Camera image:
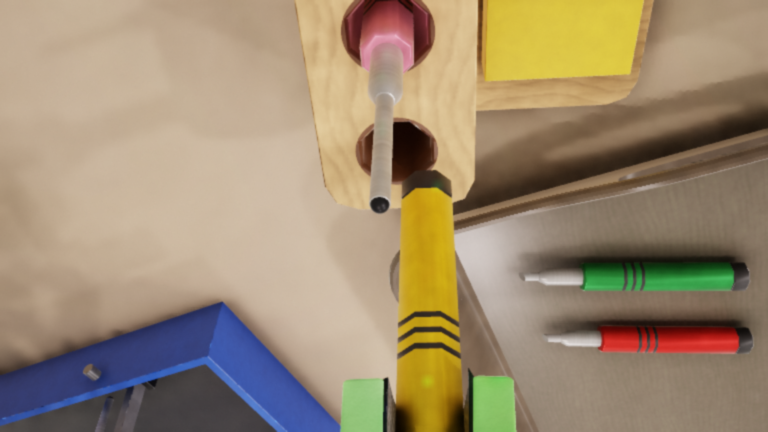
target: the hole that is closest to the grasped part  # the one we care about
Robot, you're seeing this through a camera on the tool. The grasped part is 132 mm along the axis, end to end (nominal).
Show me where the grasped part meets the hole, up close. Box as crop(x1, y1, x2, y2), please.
crop(260, 0, 620, 360)
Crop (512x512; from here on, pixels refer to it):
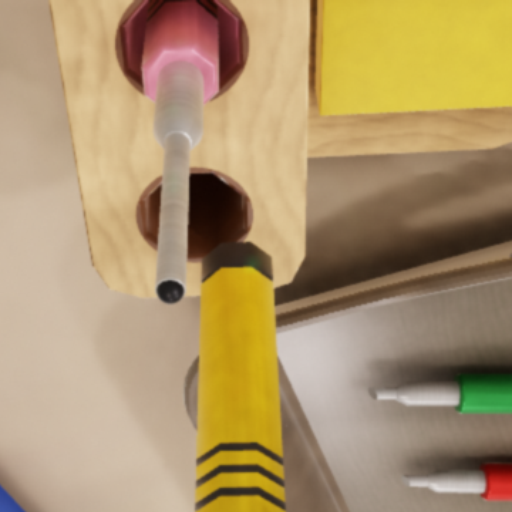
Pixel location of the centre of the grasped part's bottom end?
(237, 265)
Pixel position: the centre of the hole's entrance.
(194, 216)
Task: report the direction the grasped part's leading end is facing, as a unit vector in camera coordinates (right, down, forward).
[0.04, -0.69, 0.73]
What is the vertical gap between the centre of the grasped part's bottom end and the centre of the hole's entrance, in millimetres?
21 mm
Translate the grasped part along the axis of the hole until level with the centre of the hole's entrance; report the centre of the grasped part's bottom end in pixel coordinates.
(234, 200)
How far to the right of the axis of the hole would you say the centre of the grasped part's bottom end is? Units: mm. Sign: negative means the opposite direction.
8
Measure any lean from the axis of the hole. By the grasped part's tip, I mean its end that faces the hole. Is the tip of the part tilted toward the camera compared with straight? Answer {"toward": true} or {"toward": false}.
{"toward": true}
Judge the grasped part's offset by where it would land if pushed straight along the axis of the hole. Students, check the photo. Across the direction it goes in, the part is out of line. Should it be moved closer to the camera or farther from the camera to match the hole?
Farther
